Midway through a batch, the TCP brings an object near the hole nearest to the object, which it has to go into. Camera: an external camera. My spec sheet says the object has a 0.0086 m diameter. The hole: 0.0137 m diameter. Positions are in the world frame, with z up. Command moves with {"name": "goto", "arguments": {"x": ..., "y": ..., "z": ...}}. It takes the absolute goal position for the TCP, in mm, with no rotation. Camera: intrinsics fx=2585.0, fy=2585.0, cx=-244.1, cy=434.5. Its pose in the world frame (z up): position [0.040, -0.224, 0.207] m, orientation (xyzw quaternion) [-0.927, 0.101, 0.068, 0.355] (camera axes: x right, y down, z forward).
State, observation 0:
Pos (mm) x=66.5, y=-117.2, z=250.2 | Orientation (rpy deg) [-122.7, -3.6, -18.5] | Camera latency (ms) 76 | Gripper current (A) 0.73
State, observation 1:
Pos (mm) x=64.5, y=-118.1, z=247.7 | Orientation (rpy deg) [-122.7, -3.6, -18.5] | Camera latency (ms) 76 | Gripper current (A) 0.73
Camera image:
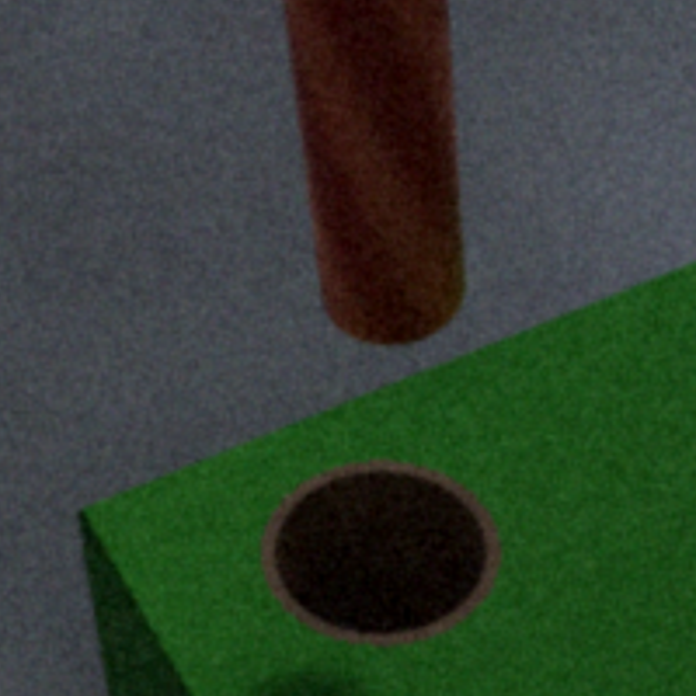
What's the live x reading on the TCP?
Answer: 64.5
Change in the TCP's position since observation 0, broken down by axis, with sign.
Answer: x=-2.0, y=-0.9, z=-2.5
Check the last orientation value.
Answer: [-122.7, -3.6, -18.5]
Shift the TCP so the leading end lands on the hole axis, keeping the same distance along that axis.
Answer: {"name": "goto", "arguments": {"x": 62.4, "y": -120.9, "z": 247.7}}
